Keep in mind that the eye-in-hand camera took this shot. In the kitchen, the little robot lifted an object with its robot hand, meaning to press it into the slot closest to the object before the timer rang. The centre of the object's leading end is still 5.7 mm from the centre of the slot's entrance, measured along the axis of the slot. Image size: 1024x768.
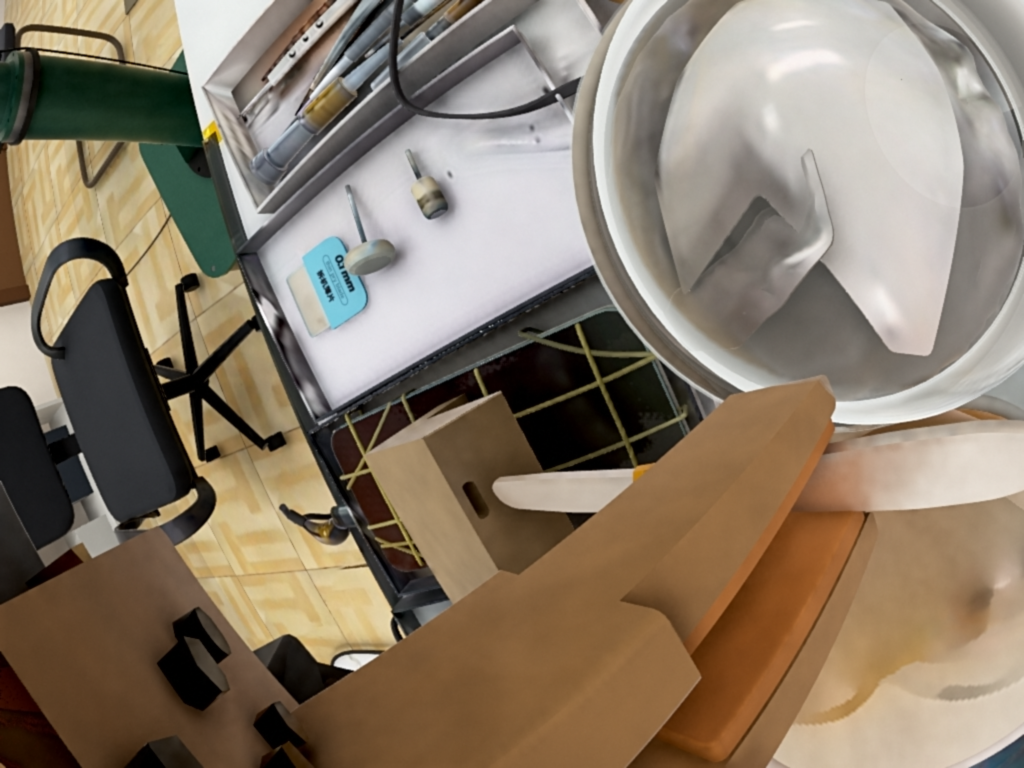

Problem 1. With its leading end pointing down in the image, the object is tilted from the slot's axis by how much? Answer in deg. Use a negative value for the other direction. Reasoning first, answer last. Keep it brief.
Leading end at [499, 492]
50 mm back along its center line: [643, 488]
If it were straight, that would be at [654, 482]
The difference has a component of 5.5 px down in the image
At about 6.26 px/mm, that's 5.5 / 6.26 = 0.9 mm
Its tail end leans asin(0.9 / 50) = 1° that way, so its leading end points up in the image
Answer: -1
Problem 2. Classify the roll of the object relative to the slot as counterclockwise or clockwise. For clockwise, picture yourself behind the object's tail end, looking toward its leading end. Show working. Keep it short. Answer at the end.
Across its leading end, its midline runs from [491, 483] to [506, 501]
Matched to the slot, that would run from [493, 482] to [504, 502]
So it's rolled about 9° counterclockwise
Answer: Counterclockwise
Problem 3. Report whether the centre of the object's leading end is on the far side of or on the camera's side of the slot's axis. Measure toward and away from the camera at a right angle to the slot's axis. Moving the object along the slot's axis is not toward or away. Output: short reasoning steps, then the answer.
Leading end at [499, 492], slot at [476, 499]
Gap along the axis ≈ 5.7 mm
Pushed straight in, it lands at [487, 493]
Its miss has a component of 11.7 px away from the camera
Scale that way ≈ 3.59 px/mm
Offset = 11.7 / 3.59 = 3.3 mm
Answer: Far side
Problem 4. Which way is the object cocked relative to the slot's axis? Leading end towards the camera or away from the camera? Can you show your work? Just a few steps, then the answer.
If it were straight, the object would be seen about 30° from end-on
It's seen about 27° from end-on
Its tail end leans 30 - 27 = 3° towards the camera, so its leading end points away from the camera
Answer: Away
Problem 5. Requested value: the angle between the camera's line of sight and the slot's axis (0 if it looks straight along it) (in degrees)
27
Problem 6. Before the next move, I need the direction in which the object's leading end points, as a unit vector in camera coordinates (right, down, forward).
[-0.47, 0.19, 0.86]
